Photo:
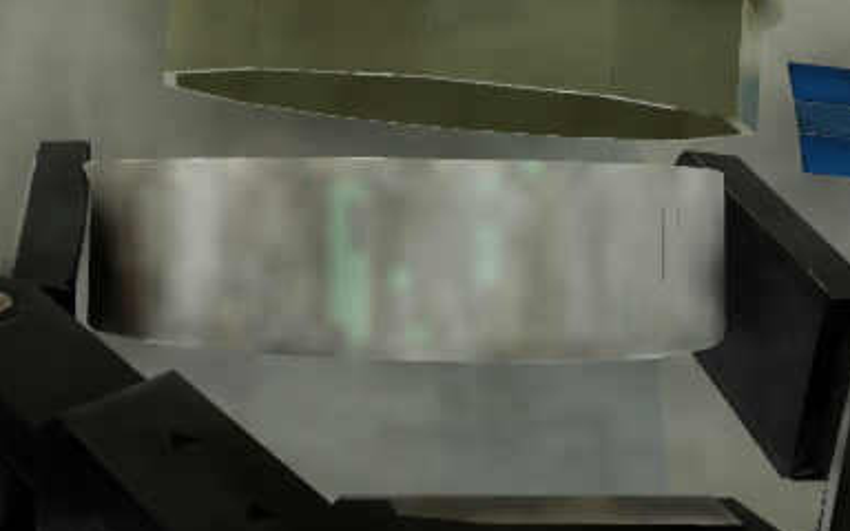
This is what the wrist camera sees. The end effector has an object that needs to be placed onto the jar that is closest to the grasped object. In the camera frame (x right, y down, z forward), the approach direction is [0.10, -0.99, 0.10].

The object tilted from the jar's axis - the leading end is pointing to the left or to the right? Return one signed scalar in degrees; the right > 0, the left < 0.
-5
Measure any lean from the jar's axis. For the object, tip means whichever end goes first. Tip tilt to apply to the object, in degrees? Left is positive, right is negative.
-5°
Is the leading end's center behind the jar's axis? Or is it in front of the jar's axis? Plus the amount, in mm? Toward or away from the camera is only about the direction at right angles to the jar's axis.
Hard to tell from this view: somewhere between 4.0 mm in front and 11.0 mm behind. I'd look again from closer, or from another side.
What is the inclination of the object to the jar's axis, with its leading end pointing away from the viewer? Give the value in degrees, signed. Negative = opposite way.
0
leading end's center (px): (389, 169)
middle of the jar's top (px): (442, 111)
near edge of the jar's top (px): (451, 85)
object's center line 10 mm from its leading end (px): (389, 252)
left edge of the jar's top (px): (161, 85)
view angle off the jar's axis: 86 degrees
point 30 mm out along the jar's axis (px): (420, 368)
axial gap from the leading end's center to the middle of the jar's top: 7.3 mm
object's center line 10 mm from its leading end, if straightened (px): (382, 251)
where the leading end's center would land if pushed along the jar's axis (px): (394, 109)
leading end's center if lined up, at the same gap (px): (437, 172)
